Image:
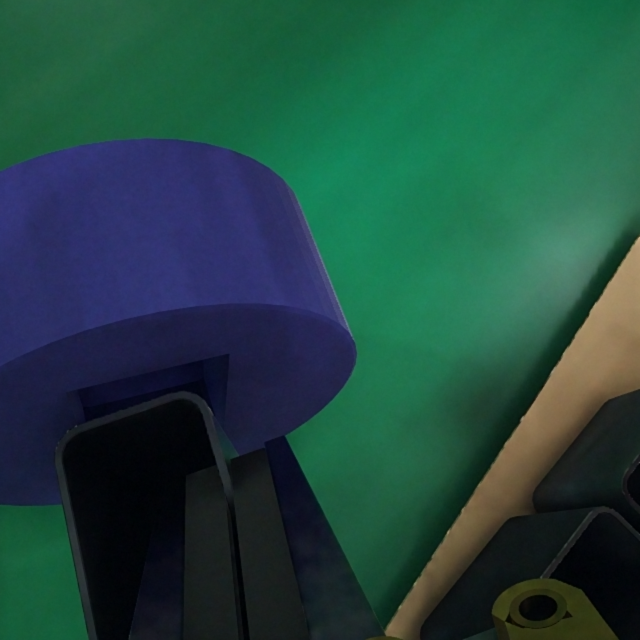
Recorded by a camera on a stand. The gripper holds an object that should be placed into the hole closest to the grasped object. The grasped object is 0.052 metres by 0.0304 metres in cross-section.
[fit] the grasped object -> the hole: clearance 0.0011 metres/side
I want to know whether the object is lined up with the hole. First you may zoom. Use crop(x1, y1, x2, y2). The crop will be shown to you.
crop(0, 210, 340, 550)
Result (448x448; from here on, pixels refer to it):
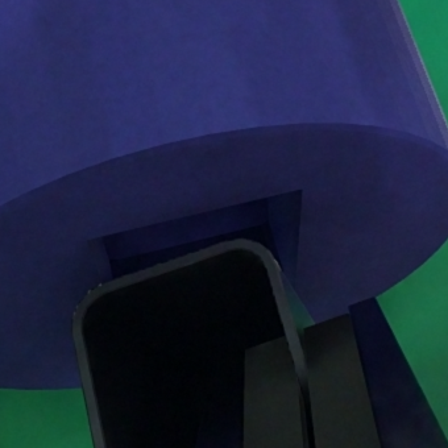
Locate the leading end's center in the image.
[210, 308]
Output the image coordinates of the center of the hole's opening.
[206, 280]
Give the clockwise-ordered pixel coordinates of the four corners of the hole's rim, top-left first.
[86, 240], [302, 188], [293, 309], [129, 354]
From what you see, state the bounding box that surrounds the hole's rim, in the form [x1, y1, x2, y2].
[86, 188, 302, 354]
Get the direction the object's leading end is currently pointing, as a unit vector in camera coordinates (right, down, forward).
[-0.32, -0.85, 0.41]
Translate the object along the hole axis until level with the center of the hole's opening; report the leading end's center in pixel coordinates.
[201, 274]
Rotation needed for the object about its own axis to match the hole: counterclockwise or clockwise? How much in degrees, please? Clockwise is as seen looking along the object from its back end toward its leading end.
Clockwise, 12 degrees
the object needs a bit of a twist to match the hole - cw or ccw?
cw
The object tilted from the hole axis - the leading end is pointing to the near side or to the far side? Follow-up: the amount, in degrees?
Near side, 1 degree
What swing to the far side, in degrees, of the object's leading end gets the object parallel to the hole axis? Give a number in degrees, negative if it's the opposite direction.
1
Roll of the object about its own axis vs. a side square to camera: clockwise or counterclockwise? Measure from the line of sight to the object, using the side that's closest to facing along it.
Counterclockwise
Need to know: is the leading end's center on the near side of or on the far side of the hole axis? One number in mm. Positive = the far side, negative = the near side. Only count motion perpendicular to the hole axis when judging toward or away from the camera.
-3.1
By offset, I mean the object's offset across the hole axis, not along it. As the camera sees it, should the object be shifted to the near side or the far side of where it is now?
the far side
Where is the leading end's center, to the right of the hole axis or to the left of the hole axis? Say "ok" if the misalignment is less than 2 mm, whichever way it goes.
ok
